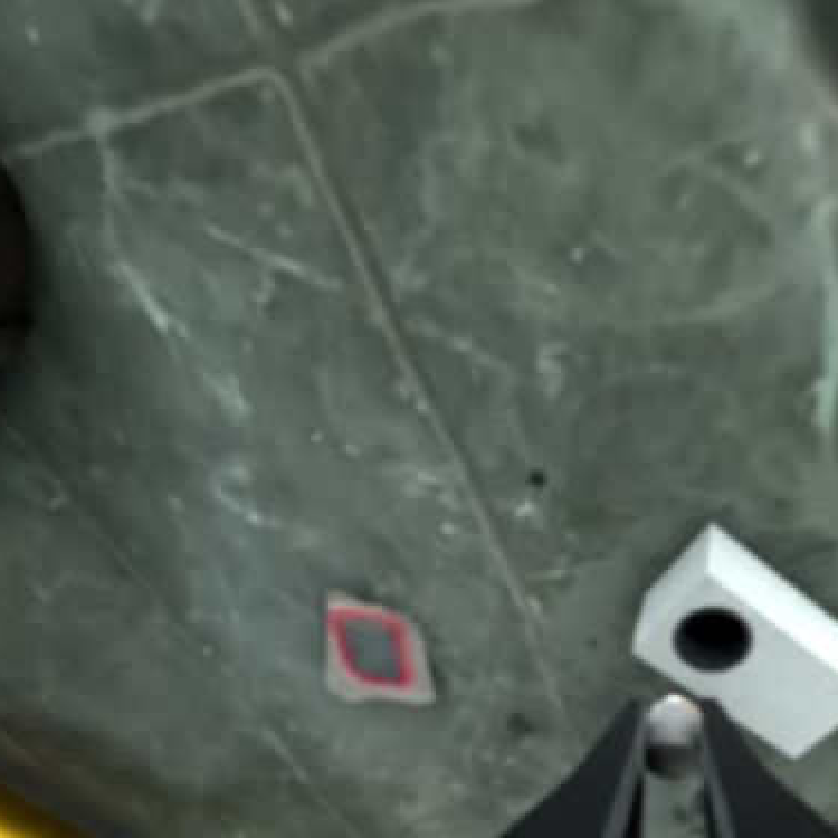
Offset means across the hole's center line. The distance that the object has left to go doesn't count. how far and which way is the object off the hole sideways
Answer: 7.0 mm left

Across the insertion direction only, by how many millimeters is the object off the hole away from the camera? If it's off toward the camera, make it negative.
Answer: +7.9 mm
